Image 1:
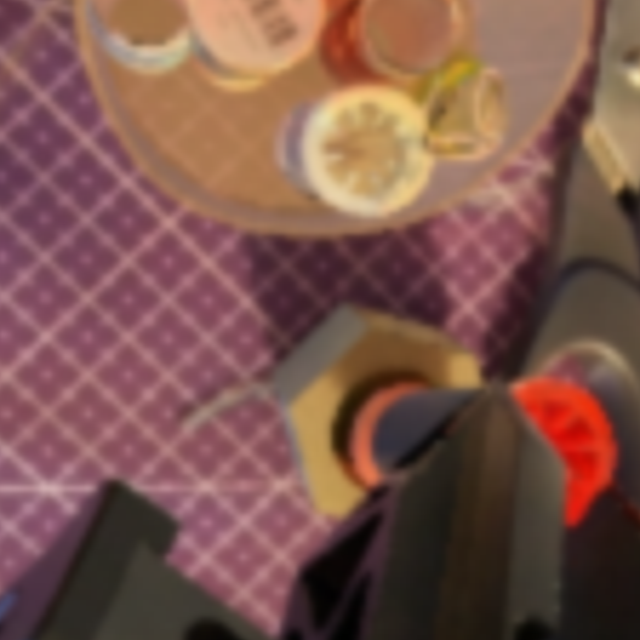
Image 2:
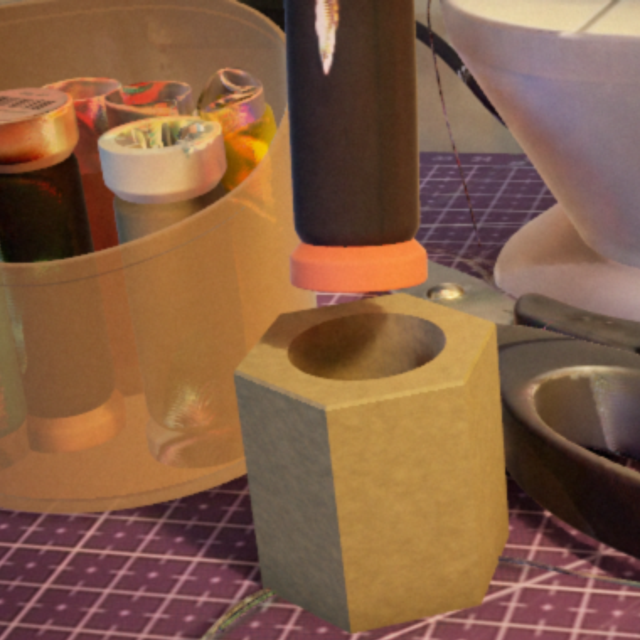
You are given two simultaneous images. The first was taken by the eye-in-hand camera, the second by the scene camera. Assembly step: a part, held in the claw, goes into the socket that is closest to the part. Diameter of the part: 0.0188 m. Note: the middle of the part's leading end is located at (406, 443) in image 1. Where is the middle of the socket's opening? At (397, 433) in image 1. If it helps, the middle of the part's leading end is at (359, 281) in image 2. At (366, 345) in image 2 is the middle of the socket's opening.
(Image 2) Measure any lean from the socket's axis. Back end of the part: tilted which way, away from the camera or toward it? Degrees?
Away from the camera, 13°

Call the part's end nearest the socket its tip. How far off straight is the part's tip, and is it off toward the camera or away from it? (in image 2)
13°, toward the camera

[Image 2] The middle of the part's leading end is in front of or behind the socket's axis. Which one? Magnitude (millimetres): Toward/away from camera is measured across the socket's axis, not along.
0.4 mm behind

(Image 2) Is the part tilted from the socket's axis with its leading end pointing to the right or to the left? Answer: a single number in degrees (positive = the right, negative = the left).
-4

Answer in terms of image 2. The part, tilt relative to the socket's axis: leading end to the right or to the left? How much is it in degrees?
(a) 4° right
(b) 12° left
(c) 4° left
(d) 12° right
c

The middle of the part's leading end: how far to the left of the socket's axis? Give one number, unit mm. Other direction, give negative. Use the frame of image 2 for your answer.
0.2
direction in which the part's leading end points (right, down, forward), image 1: [-0.42, 0.00, 0.91]
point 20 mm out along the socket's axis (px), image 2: (353, 211)
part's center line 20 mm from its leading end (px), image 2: (354, 135)
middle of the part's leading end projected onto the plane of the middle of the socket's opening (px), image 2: (365, 344)
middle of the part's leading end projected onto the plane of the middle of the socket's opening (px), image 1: (397, 431)
